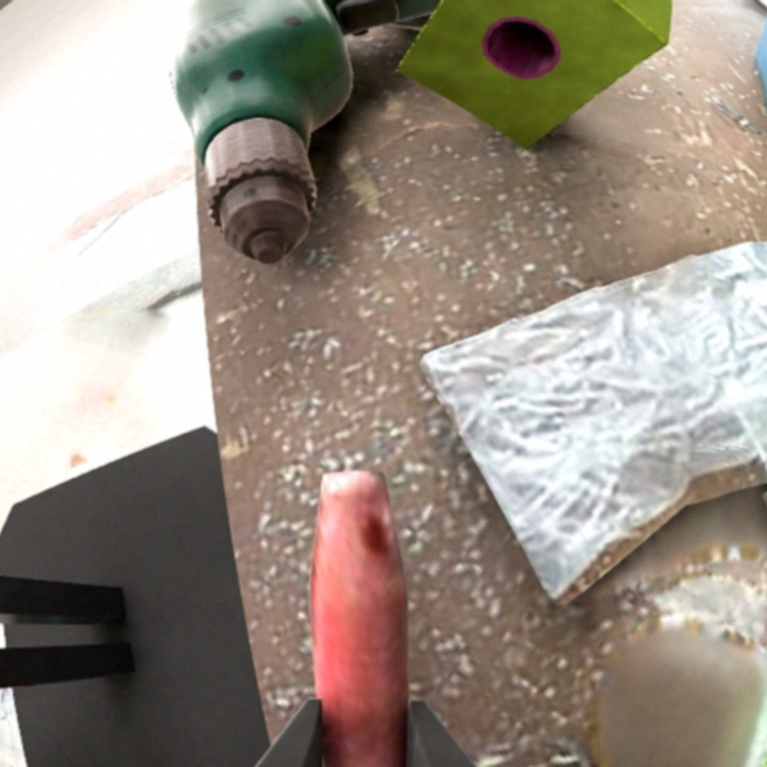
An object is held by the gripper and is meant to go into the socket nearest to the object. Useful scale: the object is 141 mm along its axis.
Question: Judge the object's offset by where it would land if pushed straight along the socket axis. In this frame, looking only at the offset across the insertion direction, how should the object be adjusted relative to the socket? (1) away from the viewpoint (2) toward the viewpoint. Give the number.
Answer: 2
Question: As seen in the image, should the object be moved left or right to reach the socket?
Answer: Left
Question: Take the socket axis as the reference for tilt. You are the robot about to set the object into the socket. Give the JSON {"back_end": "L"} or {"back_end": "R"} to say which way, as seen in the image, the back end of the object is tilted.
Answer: {"back_end": "R"}
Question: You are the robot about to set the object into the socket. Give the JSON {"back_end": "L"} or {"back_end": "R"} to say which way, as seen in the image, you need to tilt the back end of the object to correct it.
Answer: {"back_end": "L"}
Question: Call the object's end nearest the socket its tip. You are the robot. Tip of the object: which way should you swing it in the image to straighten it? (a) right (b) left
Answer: a
